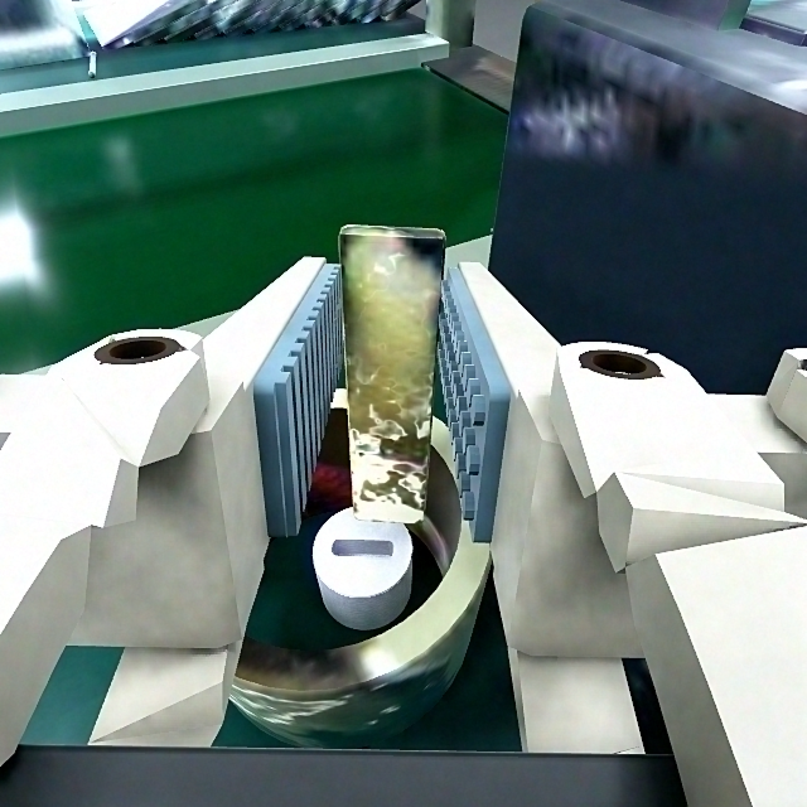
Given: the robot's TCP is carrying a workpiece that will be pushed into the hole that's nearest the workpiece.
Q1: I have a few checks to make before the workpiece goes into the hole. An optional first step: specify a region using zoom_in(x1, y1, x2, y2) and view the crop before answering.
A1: zoom_in(180, 260, 610, 690)
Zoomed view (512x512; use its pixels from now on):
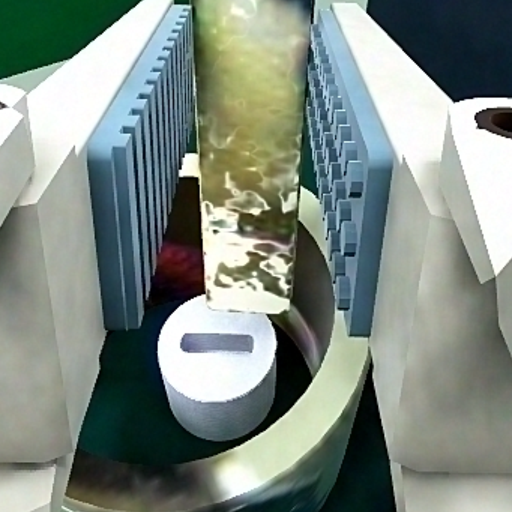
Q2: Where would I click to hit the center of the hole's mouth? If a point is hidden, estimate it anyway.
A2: [217, 343]
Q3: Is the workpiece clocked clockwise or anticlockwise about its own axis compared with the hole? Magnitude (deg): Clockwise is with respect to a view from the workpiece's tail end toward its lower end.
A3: 2° clockwise
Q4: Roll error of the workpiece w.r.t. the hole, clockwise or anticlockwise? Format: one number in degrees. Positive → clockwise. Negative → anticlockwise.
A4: +2
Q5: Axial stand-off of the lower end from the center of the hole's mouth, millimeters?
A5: 31 mm
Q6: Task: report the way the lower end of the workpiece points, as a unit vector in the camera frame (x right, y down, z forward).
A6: [-0.02, 0.77, 0.64]
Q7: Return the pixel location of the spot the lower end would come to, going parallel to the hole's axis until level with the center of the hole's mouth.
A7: [250, 367]
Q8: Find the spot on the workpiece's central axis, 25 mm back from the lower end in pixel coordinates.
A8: [249, 229]
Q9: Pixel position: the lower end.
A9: [248, 307]
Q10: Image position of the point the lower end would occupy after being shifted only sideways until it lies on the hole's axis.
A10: [210, 280]
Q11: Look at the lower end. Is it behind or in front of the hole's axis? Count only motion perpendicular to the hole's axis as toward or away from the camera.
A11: in front
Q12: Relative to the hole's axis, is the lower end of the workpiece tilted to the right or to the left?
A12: left
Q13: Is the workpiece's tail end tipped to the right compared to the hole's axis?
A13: yes
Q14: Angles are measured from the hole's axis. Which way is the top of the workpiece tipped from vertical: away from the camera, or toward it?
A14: away
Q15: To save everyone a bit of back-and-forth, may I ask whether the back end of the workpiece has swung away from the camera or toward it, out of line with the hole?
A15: Away
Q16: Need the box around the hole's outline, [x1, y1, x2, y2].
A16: [179, 332, 254, 354]
